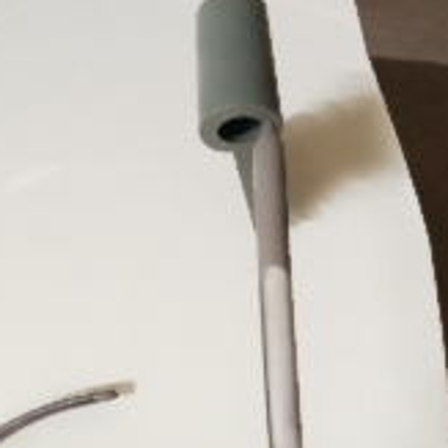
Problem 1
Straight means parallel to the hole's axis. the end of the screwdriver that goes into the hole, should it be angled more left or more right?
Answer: left
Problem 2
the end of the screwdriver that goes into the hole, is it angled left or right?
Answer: right
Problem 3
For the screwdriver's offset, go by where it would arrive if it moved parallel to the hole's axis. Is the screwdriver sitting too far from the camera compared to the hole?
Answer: No
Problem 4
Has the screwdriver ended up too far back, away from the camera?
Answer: No
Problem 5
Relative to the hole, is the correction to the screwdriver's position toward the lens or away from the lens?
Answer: Away from the lens
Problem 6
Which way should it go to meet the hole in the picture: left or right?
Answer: Left
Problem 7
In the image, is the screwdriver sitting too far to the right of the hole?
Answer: Yes
